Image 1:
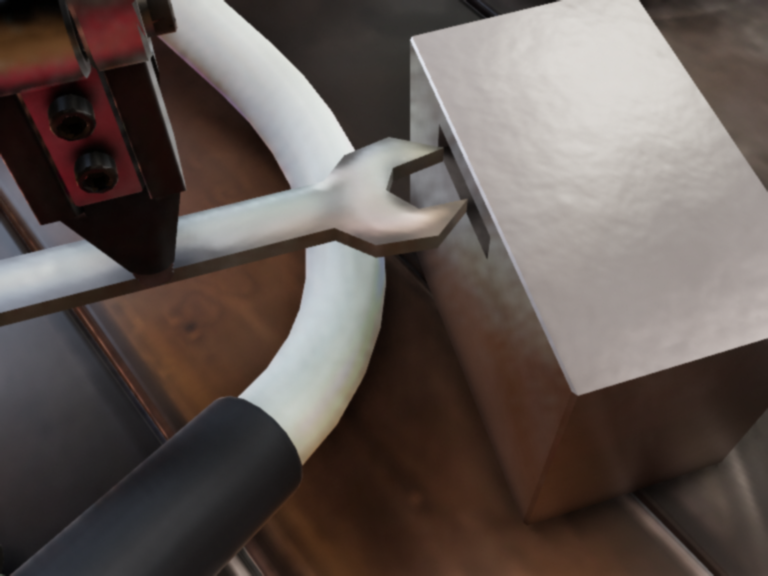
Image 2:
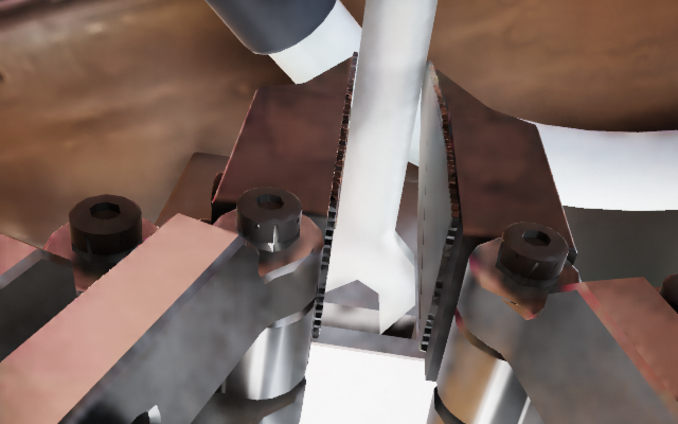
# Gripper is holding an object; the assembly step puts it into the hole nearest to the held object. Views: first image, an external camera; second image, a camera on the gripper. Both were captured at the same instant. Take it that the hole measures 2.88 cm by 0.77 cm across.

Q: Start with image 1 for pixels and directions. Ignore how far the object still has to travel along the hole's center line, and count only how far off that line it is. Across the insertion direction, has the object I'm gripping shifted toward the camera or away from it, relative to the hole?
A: It has shifted toward the camera.
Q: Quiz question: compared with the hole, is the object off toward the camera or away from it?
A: Toward it
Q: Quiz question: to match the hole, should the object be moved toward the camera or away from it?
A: Away from it
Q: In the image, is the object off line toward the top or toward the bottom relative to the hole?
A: Toward the top
